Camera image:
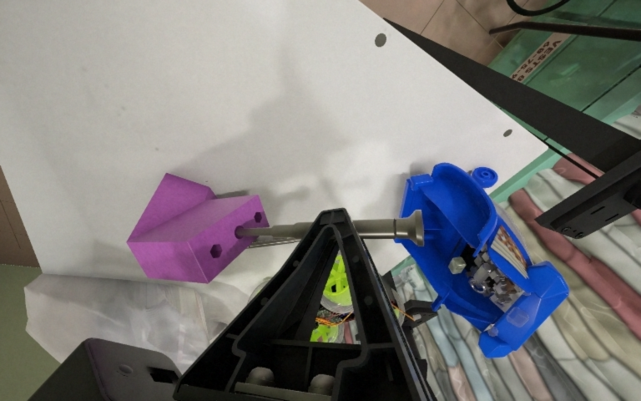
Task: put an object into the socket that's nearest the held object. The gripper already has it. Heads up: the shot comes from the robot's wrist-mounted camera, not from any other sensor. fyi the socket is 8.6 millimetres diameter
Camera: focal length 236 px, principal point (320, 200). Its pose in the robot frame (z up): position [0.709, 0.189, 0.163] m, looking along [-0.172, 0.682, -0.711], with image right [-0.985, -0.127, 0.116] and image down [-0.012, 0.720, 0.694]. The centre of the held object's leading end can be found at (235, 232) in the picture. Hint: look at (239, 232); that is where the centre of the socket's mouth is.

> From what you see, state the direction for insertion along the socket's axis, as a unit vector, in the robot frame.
[0.82, 0.46, -0.35]
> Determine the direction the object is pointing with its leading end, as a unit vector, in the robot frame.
[0.81, 0.46, -0.36]
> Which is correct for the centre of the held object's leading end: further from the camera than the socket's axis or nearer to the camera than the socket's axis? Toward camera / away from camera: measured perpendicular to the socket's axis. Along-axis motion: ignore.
Nearer
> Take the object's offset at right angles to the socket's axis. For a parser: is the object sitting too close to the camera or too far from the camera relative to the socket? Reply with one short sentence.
It is too close to the camera.
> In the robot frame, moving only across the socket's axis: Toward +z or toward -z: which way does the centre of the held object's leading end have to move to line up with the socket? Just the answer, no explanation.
-z
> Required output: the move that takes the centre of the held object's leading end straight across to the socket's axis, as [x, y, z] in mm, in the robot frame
[-2.8, 3.1, -2.5]
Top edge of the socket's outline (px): (239, 225)
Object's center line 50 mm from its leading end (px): (307, 230)
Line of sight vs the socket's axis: 46°
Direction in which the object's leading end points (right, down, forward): [-0.90, 0.08, 0.43]
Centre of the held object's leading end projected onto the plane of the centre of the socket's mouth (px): (233, 232)
